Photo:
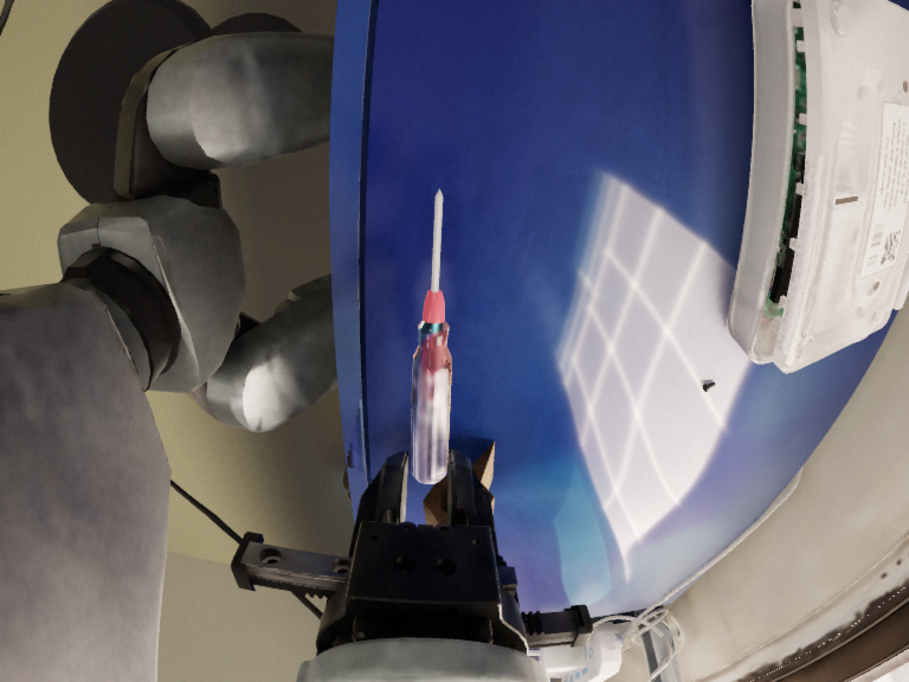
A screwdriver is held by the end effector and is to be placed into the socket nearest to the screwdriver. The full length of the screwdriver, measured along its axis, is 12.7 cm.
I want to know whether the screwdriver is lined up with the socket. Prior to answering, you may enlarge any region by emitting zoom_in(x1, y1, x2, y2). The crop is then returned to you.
zoom_in(330, 320, 600, 590)
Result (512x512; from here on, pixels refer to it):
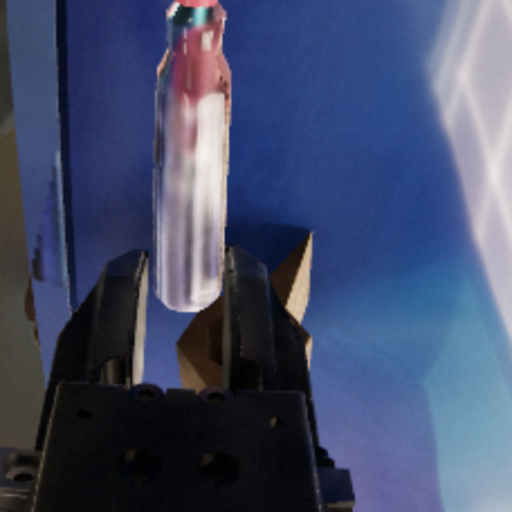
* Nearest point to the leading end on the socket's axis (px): [241, 282]
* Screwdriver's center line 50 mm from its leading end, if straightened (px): [170, 149]

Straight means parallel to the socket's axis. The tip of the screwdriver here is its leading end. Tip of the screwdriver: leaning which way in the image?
Left

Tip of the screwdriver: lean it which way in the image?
Right
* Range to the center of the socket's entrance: 22.6 cm
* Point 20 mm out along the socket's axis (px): [242, 296]
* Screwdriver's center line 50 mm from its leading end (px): [192, 121]
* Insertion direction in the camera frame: [0.03, 0.82, 0.57]

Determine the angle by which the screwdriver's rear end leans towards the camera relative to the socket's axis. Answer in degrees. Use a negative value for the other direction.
-12

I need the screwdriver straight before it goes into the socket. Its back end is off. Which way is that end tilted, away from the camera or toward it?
Away from the camera.
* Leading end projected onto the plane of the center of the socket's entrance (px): [193, 354]

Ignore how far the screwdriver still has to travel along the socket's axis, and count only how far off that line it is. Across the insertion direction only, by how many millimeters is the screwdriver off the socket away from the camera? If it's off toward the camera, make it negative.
-3.5 mm

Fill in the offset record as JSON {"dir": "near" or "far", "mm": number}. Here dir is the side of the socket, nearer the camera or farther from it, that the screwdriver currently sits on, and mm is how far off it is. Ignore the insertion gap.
{"dir": "near", "mm": 3.5}
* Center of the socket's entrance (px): [243, 339]
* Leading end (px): [186, 297]
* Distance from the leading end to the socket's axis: 14.3 mm
